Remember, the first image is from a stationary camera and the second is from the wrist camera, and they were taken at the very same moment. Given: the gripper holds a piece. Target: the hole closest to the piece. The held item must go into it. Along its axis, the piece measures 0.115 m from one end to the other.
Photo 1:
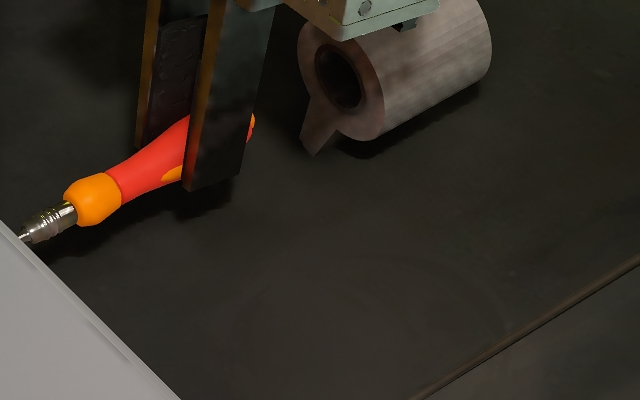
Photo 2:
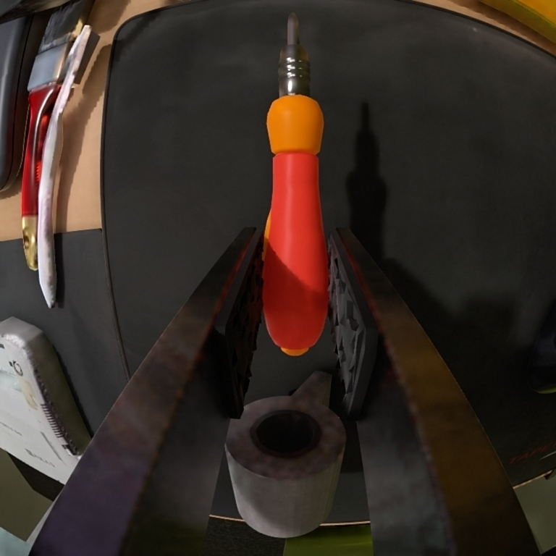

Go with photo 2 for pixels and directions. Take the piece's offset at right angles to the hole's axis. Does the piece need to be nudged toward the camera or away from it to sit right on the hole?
Away from it
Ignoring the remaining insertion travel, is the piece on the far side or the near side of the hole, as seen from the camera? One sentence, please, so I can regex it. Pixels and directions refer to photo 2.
It is on the near side.
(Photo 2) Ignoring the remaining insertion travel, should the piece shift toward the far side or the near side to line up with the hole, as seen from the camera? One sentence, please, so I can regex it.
It should shift toward the far side.
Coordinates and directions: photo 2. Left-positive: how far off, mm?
-3.2 mm
